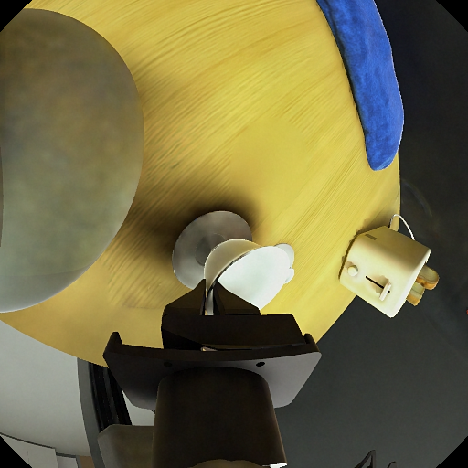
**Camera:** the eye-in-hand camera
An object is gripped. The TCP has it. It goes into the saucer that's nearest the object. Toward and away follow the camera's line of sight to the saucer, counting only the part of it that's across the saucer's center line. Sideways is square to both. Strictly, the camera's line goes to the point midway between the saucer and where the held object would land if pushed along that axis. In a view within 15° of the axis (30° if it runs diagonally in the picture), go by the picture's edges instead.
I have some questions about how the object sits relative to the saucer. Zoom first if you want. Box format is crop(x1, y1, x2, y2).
crop(110, 170, 260, 320)
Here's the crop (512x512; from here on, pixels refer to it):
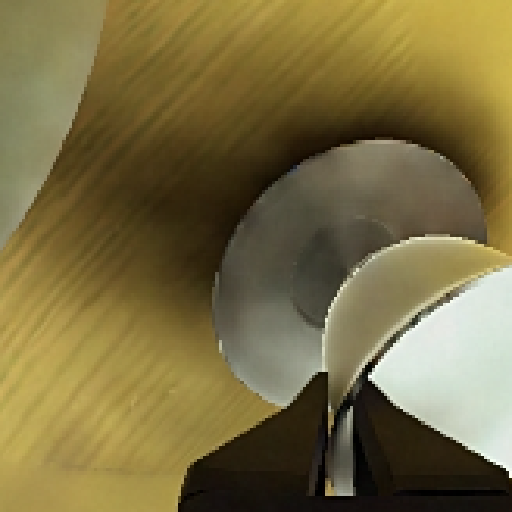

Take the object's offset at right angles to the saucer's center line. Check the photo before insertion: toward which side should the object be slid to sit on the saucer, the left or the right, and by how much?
The left, 5 mm

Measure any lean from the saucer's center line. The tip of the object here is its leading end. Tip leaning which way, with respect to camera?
Toward the camera.

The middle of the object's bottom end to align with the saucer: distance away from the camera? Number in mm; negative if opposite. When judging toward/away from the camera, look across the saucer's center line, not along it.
-7

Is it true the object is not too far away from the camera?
No
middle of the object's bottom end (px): (389, 293)
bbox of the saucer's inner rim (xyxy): [226, 152, 480, 403]
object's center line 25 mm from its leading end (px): (430, 343)
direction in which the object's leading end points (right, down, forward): [-0.50, -0.48, 0.72]
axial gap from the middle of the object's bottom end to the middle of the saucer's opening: 3 mm
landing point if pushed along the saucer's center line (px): (385, 289)
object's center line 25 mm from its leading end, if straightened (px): (431, 336)
